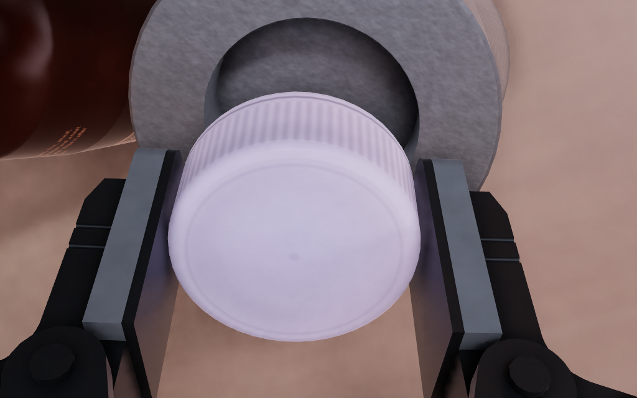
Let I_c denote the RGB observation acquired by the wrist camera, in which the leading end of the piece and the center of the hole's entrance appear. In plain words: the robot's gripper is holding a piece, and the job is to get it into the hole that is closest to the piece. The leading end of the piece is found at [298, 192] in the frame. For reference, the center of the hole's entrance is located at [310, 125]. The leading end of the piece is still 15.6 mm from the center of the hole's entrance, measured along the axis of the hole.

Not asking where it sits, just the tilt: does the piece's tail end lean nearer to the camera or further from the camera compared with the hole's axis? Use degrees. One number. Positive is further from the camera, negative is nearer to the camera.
+1

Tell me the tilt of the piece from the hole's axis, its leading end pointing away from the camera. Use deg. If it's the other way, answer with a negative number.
-1

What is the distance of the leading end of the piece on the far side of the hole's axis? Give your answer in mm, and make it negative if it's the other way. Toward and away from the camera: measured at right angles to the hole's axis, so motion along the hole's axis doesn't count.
+6

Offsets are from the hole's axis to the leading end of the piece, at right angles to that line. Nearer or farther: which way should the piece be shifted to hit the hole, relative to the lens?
Nearer

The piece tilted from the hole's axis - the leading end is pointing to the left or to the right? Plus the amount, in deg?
left, 8 degrees

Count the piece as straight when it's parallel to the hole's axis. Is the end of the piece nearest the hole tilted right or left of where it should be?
left
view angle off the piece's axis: 34 degrees
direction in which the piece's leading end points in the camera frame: [-0.01, -0.56, 0.83]
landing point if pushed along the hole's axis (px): [308, 153]
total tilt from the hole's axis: 8 degrees
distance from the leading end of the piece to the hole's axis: 6 mm
